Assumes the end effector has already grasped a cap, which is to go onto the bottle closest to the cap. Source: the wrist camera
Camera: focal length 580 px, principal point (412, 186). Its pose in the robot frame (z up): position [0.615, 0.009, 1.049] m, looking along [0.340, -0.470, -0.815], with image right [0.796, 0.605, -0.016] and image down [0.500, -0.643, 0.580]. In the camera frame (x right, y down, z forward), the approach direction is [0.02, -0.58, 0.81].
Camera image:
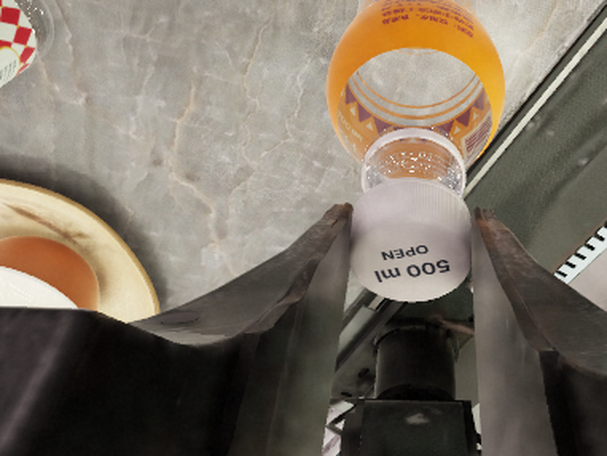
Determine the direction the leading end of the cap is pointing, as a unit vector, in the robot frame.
[-0.04, 0.06, -1.00]
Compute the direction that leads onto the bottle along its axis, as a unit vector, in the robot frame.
[0.00, 0.00, -1.00]
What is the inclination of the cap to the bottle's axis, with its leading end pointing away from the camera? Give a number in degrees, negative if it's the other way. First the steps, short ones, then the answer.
Leading end at (411, 223)
10 mm back along its center line: (410, 251)
If it were straight, that would be at (410, 249)
The difference has a component of 2.2 px away from the camera
At about 3.12 px/mm, that's 2.2 / 3.12 = 0.7 mm
Its tail end leans asin(0.7 / 10) = 4° that way, so its leading end points towards the camera
Final answer: -4
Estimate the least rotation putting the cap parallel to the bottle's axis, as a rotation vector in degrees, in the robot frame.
[-4, -2, 0]
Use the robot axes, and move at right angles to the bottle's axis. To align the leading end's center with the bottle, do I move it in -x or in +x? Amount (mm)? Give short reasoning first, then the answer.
Move right ≈ -0.1 mm, along [0.81, 0.59, 0.00]
Move away from the camera ≈ 0.2 mm, along [0.59, -0.81, 0.00]
x: -0.1 × 0.81 + 0.2 × 0.59 = 0.0 mm
Final answer: 0.0 mm
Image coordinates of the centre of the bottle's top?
(411, 208)
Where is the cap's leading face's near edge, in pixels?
(412, 177)
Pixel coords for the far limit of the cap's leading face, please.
(410, 264)
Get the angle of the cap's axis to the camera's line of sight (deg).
43°
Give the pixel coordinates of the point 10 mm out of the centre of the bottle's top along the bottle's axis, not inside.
(410, 232)
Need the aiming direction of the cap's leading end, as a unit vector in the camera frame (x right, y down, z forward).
[0.02, -0.64, 0.77]
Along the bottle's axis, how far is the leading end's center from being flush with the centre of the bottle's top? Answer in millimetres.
6.6 mm
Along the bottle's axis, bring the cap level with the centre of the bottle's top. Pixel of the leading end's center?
(411, 207)
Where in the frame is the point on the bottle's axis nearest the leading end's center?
(410, 224)
